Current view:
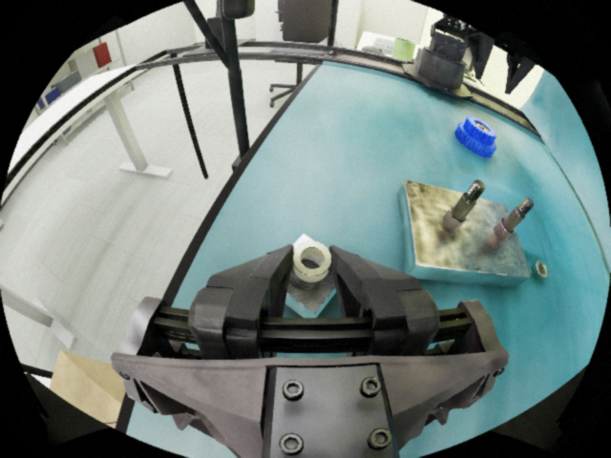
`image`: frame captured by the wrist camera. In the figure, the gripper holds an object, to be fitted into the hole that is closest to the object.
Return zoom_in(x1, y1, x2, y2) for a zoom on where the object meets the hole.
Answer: zoom_in(250, 220, 350, 320)
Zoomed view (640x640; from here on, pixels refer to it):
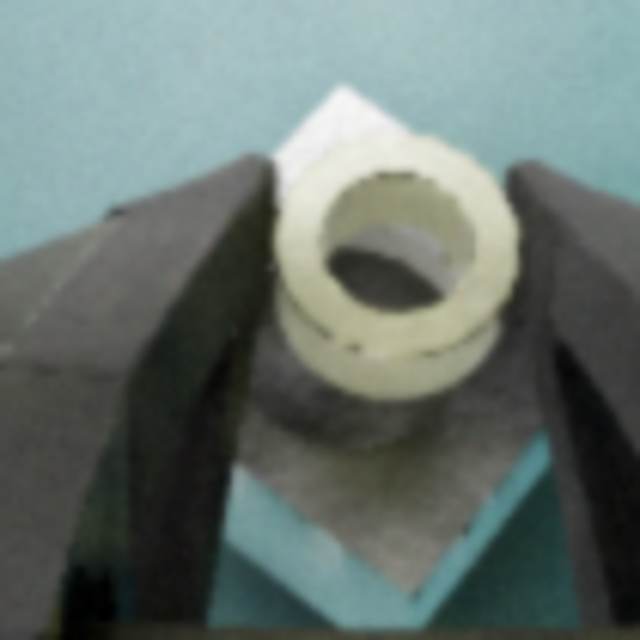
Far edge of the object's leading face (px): (403, 186)
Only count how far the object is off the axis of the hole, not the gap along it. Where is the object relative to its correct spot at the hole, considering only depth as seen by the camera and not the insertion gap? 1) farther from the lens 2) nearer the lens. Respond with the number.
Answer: 1
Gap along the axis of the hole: 3.9 mm
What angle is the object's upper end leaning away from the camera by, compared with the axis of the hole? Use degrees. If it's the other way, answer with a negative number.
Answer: -2
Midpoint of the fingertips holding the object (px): (391, 223)
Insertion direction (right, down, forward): [-0.05, 0.57, 0.82]
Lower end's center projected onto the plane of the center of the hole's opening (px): (388, 305)
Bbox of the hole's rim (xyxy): [223, 218, 473, 447]
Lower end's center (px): (390, 289)
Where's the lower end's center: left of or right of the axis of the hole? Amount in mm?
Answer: 4.0 mm right
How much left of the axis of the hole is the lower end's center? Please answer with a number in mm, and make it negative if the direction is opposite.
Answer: -4.0
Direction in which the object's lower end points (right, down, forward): [-0.04, 0.54, 0.84]
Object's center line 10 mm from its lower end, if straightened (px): (397, 245)
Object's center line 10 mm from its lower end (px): (396, 249)
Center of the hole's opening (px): (348, 329)
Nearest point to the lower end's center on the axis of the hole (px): (350, 314)
